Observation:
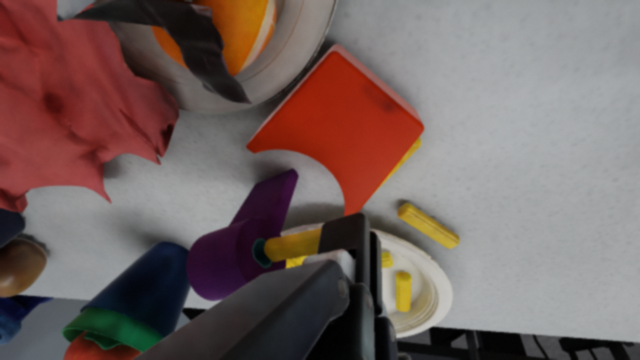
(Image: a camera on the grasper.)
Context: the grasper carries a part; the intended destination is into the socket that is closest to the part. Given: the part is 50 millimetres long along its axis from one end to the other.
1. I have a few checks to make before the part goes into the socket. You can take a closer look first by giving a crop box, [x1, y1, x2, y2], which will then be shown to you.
[220, 210, 320, 310]
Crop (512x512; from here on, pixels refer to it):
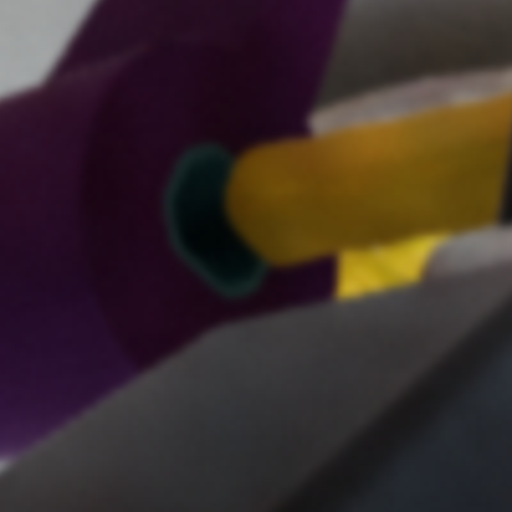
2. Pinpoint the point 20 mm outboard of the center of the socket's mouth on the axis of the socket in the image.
[373, 179]
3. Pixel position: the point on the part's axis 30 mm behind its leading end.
[495, 160]
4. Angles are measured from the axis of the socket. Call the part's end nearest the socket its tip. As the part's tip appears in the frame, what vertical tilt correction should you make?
Tip tilted down
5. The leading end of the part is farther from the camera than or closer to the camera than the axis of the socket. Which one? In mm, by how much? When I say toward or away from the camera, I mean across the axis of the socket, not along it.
farther, 3.5 mm
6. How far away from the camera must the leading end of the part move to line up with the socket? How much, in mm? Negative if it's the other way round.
-3.5
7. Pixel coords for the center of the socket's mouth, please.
[222, 219]
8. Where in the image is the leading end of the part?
[254, 209]
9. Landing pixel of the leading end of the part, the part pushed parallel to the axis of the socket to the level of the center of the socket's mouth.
[243, 211]
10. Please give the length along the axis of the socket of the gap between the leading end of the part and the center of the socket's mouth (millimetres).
1.5 mm
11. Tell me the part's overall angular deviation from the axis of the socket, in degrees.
3°
